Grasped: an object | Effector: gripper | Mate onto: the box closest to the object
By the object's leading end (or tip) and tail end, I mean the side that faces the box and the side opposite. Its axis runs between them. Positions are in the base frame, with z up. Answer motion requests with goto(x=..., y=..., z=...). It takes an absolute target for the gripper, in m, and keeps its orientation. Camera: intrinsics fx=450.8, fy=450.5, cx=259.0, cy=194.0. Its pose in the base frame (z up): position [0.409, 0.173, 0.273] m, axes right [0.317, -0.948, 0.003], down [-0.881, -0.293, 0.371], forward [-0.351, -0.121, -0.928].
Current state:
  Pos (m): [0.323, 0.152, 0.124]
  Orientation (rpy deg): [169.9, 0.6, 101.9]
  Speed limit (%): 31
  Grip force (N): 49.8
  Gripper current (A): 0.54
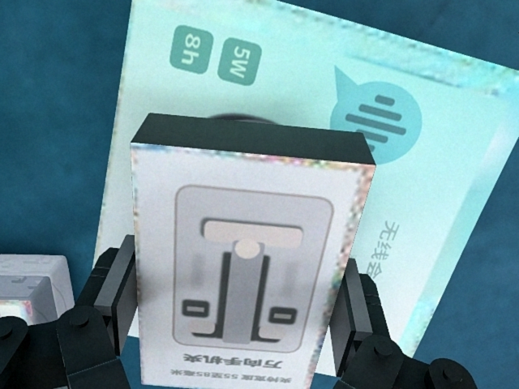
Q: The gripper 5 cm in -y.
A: goto(x=0.323, y=0.102, z=0.124)
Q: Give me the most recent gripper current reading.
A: 0.54 A
